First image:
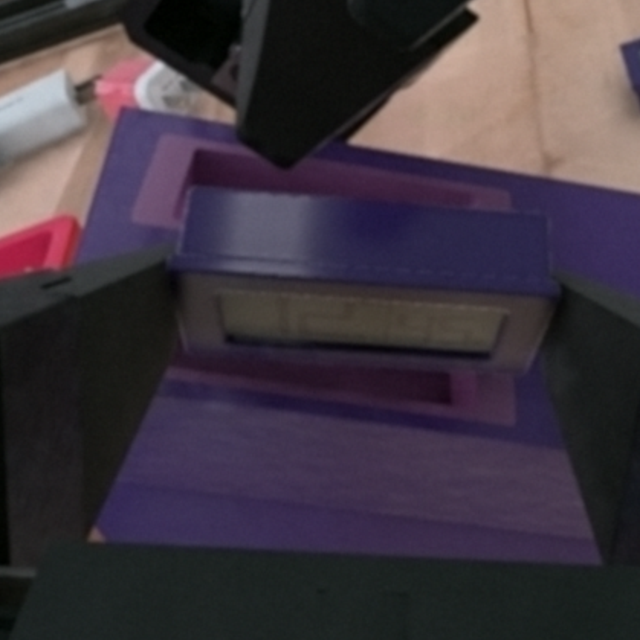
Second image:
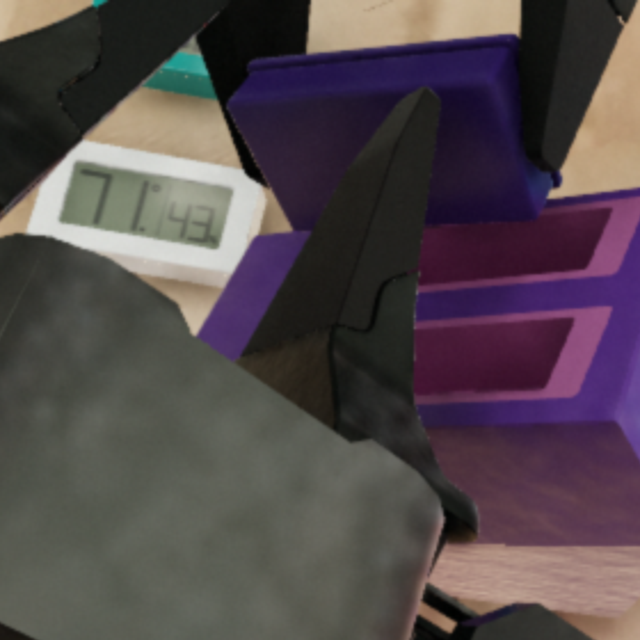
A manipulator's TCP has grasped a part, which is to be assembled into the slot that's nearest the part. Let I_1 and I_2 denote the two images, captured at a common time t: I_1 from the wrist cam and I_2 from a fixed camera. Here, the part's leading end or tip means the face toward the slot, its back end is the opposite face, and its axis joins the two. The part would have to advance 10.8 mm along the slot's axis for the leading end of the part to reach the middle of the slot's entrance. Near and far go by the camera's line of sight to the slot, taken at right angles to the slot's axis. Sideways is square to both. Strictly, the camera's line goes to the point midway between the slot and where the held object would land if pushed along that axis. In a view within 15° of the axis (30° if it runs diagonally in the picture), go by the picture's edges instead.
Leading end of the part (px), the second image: [425, 210]
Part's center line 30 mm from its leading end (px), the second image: [369, 78]
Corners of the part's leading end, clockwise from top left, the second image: [319, 195], [564, 181], [544, 226], [291, 237]
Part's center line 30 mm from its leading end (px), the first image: [368, 245]
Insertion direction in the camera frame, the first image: [-0.21, 0.62, 0.76]
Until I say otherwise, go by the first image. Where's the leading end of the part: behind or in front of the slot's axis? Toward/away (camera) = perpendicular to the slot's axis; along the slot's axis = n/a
In front
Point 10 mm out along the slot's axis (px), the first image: [322, 314]
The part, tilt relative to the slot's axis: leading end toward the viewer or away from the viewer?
Away
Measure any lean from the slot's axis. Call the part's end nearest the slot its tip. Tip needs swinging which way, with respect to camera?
Toward the camera.
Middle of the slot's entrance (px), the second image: [473, 251]
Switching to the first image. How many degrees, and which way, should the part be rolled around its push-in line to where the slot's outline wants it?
2° clockwise.
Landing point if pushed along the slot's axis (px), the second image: [449, 248]
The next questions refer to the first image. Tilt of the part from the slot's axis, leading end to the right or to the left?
Right
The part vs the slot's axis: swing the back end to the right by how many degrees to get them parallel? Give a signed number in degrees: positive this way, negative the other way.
5
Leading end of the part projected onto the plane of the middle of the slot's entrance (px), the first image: [350, 355]
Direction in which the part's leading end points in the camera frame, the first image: [-0.10, 0.55, 0.83]
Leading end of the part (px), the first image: [360, 326]
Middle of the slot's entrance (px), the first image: [315, 341]
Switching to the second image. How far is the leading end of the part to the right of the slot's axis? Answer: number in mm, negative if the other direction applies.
-4.1
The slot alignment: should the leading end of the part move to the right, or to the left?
Right
